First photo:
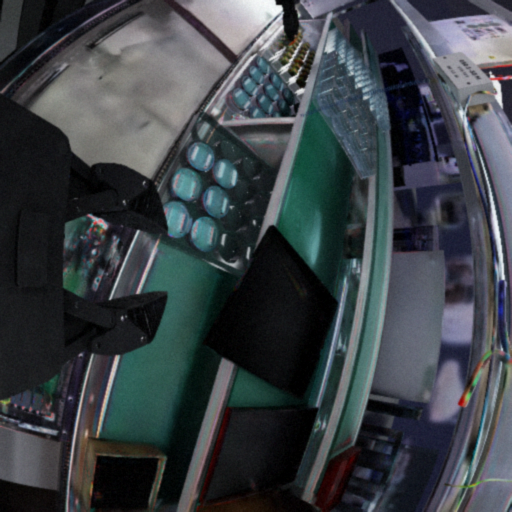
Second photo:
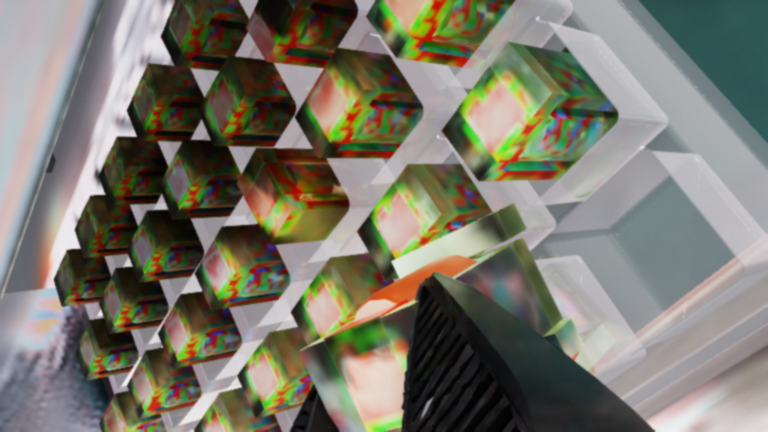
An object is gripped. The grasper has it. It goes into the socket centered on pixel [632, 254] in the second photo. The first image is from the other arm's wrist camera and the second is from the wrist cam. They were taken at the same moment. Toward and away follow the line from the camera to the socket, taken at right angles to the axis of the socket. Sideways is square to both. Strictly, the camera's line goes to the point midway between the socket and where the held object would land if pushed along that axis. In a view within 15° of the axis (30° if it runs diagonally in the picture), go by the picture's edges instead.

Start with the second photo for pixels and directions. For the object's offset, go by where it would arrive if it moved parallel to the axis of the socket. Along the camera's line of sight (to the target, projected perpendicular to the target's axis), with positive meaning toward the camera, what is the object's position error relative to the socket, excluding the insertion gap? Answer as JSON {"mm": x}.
{"mm": -18.0}
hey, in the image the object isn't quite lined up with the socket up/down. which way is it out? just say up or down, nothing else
down
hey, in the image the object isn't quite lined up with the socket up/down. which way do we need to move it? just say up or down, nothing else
up
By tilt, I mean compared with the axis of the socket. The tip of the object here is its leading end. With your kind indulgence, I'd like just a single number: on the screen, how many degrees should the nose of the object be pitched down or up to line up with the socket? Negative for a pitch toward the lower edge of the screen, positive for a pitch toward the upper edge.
-12.9°
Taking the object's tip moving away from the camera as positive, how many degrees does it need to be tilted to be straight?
-6.8°
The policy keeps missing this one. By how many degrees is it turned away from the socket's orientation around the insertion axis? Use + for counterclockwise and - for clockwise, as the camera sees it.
-17.1°
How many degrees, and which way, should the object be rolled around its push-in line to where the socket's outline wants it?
17.1° counterclockwise.
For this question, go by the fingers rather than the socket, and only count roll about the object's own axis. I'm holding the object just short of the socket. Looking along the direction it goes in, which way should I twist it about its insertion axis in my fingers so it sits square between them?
Counterclockwise
